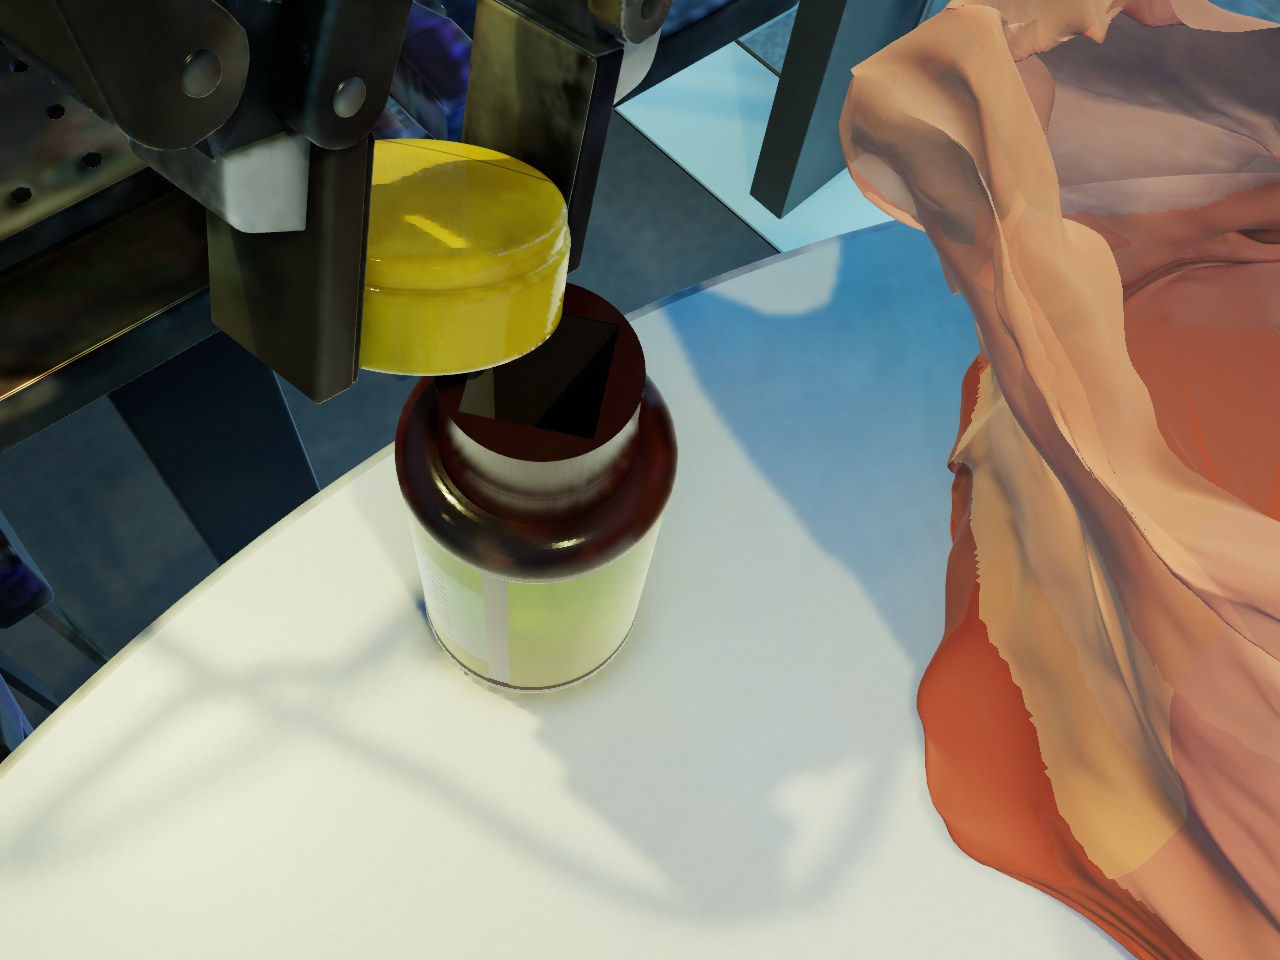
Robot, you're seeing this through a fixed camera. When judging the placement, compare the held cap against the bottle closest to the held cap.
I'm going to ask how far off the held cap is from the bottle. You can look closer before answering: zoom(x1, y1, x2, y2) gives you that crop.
zoom(70, 0, 840, 770)
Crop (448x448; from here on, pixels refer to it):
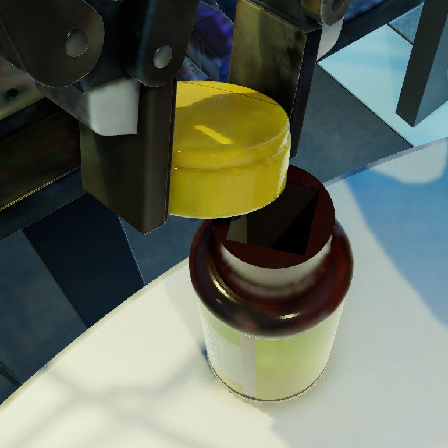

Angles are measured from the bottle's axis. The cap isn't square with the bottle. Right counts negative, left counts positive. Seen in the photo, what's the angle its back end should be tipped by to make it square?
3.6°

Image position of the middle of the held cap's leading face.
(205, 173)

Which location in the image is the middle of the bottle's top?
(274, 213)

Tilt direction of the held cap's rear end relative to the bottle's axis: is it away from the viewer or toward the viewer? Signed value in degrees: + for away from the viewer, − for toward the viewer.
26.8

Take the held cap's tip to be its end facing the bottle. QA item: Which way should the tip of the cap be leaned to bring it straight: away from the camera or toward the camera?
The tip should be leaned 26.8° away from the camera.

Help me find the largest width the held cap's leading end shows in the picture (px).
166 px

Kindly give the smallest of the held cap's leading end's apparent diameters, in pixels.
82 px

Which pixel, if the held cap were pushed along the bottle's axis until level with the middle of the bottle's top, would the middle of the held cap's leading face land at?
(209, 206)

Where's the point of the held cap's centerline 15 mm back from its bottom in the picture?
(204, 117)

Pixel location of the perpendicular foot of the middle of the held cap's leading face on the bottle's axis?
(275, 182)

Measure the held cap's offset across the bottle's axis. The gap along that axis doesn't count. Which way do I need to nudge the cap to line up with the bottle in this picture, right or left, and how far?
Right, 17.0 mm

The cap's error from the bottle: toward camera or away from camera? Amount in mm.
Away from camera, 3.1 mm.

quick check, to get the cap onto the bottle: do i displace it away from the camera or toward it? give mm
toward the camera, 3.1 mm
